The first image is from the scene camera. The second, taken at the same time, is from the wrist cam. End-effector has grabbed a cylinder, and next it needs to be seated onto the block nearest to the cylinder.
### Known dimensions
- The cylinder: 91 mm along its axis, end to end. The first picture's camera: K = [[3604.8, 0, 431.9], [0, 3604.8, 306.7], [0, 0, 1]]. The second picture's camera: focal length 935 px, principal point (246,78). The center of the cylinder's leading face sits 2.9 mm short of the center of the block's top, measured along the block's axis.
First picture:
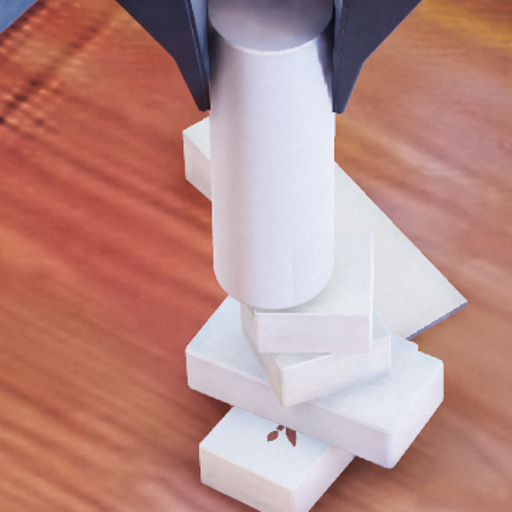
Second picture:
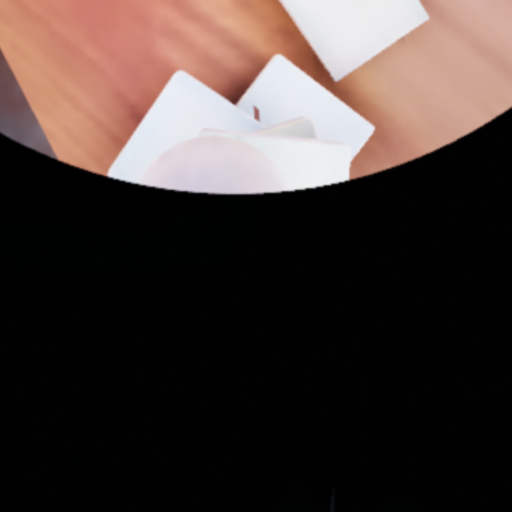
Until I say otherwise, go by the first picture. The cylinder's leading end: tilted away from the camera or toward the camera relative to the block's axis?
away
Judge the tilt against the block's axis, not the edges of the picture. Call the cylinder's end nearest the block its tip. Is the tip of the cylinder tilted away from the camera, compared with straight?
Yes
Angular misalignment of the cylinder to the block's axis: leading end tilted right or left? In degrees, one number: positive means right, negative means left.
0
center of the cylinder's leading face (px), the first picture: (273,265)
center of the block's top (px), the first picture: (314,271)
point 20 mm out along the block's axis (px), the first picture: (312,215)
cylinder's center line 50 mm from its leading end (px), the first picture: (268,128)
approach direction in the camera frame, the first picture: [0.00, 0.70, 0.72]
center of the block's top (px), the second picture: (267,216)
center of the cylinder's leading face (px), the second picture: (213,216)
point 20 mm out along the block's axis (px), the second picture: (273,231)
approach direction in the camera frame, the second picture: [-0.02, 0.02, 1.00]
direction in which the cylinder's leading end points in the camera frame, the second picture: [-0.03, -0.04, 1.00]
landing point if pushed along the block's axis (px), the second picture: (213,214)
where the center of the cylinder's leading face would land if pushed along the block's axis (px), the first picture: (274,273)
